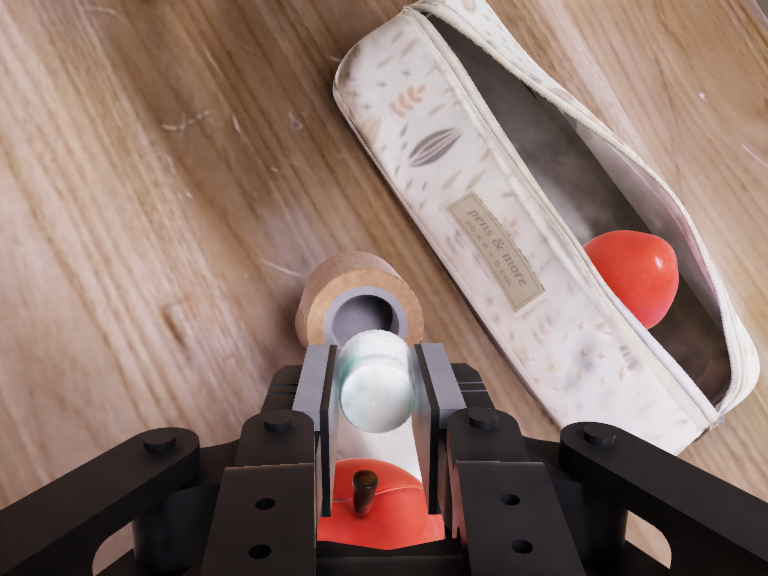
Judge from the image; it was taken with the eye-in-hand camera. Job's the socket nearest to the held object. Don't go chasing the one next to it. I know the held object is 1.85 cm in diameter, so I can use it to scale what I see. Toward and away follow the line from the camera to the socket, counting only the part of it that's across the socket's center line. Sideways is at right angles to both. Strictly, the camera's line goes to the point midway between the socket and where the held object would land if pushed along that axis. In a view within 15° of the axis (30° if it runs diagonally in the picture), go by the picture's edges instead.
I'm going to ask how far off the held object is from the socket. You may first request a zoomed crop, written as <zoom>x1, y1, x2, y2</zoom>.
<zoom>260, 270, 440, 450</zoom>
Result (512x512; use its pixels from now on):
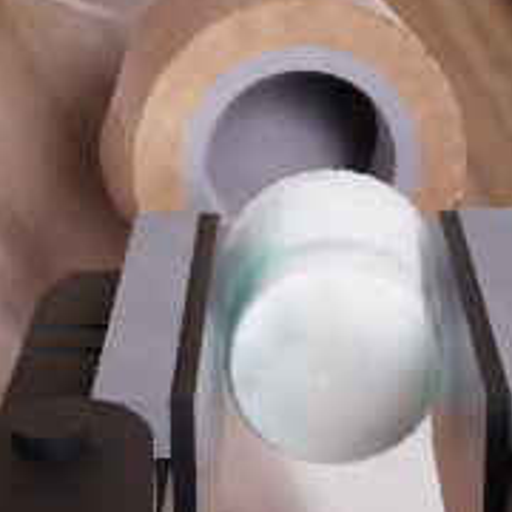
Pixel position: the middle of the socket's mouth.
(300, 164)
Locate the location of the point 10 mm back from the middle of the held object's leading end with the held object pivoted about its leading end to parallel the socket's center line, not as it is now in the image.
(346, 315)
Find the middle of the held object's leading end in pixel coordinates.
(329, 274)
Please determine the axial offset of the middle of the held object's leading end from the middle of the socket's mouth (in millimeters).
32.9
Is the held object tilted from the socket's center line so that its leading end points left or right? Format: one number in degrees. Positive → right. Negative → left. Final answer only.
7
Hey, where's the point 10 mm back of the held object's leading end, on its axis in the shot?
(331, 318)
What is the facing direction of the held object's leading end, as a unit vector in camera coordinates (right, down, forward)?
[-0.03, -0.24, 0.97]
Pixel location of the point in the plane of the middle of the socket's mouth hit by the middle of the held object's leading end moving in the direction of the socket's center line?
(285, 168)
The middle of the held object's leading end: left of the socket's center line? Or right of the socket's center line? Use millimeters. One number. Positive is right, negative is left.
-1.5
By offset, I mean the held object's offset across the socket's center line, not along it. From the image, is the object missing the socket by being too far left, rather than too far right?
Yes
